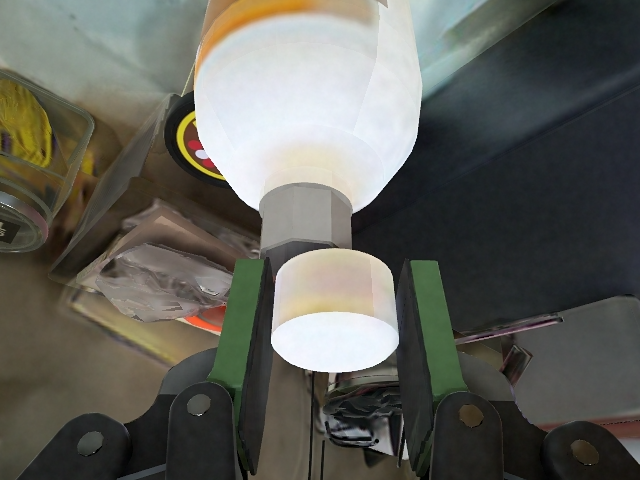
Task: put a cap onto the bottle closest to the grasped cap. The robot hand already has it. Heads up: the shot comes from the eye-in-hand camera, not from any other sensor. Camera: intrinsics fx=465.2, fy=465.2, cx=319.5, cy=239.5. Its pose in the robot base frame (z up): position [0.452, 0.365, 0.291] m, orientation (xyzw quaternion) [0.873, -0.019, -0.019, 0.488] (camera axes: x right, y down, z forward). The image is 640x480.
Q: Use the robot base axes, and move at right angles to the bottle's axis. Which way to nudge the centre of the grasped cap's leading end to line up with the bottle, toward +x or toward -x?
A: -x
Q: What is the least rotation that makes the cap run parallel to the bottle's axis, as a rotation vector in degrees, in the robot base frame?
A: [6, -1, 0]
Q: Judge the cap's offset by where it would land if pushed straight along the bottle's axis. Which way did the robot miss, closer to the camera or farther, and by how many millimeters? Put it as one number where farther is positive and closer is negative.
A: +1 mm
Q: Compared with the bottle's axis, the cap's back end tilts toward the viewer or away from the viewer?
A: Toward
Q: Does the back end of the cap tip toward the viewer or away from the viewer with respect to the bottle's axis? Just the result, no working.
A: Toward
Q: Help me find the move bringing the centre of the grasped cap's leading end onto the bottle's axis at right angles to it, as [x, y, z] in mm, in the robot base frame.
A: [-8.6, 1.7, 0.0]
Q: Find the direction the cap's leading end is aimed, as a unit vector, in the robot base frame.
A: [-0.01, -0.11, -0.99]
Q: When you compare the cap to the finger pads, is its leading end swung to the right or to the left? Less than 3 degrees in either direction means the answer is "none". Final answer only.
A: none
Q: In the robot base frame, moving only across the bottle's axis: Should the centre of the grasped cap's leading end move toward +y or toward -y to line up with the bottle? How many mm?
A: 2 mm +y
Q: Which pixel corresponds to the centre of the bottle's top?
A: [304, 262]
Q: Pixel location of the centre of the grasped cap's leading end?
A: [334, 283]
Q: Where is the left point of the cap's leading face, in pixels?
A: [275, 282]
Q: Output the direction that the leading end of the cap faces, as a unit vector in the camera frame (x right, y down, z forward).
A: [0.01, -0.79, 0.61]
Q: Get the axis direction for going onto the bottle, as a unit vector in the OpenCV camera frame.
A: [0.01, -0.85, 0.52]
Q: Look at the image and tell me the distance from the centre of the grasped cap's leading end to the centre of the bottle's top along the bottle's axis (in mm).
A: 6
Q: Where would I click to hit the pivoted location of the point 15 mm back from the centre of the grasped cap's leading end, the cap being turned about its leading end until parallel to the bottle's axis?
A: [334, 333]
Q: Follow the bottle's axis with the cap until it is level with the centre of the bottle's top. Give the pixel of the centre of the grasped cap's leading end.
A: [334, 265]
